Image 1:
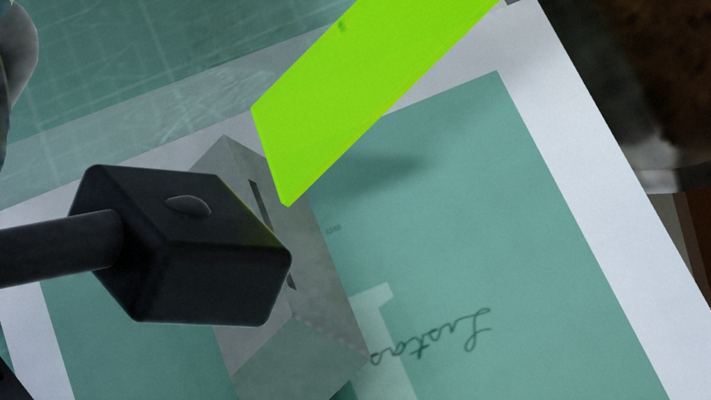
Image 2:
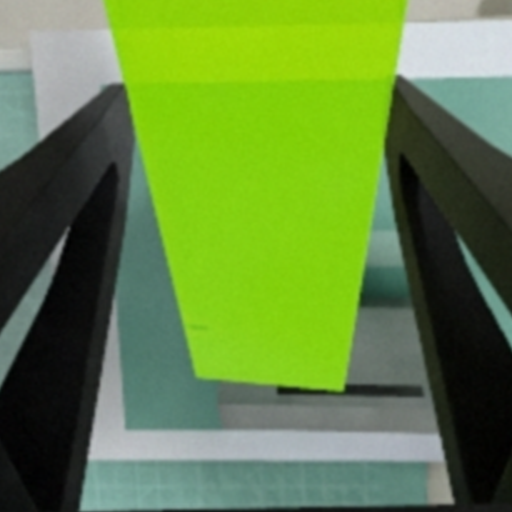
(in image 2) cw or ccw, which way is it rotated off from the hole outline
cw

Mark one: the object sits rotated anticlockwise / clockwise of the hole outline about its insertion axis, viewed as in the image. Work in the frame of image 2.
clockwise

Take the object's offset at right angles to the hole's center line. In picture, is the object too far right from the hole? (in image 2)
No
